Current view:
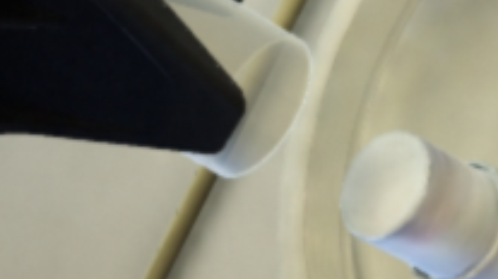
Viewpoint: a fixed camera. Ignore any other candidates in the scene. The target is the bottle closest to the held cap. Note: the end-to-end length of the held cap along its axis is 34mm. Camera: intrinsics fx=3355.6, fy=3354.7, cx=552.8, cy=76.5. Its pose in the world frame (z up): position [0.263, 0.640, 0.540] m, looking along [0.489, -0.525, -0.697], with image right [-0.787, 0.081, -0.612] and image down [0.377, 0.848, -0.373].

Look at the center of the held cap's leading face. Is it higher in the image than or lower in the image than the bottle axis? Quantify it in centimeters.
0.12 cm higher
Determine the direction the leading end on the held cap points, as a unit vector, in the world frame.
[-0.12, 0.15, -0.98]
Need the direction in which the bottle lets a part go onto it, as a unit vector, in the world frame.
[0.00, 0.00, -1.00]
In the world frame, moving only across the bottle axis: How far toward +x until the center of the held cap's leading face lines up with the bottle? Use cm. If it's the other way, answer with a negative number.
0.21
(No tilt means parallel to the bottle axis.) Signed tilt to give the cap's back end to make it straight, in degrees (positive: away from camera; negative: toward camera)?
-11°
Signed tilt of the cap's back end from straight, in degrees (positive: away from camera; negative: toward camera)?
+11°
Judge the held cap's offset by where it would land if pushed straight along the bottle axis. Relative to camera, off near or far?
Near
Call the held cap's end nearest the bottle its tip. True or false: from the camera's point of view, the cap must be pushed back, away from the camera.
True
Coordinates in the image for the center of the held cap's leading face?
x=259, y=107
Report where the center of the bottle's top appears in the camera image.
x=381, y=182
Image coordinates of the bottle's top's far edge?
x=346, y=163
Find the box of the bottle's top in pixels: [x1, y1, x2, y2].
[337, 127, 427, 238]
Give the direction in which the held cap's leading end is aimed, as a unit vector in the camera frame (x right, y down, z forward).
[0.71, 0.45, 0.55]
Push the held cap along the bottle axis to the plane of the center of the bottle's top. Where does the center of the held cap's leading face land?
x=392, y=179
